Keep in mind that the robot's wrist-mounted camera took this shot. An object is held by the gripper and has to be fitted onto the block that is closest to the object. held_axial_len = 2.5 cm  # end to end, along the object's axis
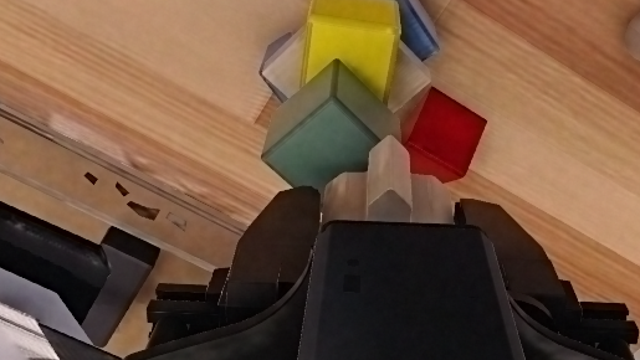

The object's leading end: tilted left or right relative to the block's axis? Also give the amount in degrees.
1 degree right
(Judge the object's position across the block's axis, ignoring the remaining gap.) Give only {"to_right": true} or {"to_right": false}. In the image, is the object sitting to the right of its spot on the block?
{"to_right": true}
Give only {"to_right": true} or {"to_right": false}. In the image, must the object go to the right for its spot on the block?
{"to_right": false}
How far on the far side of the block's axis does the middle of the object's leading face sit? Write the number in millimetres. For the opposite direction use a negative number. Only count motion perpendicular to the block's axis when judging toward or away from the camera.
2
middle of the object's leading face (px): (387,188)
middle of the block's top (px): (331,163)
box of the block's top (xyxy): [257, 95, 405, 224]
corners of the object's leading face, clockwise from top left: (322,186), (390,132), (451,191), (384,240)
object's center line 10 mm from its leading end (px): (387,210)
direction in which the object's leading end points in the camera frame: [0.03, -0.51, 0.86]
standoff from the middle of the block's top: 9 mm
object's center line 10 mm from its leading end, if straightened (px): (387,209)
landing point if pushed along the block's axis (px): (386,171)
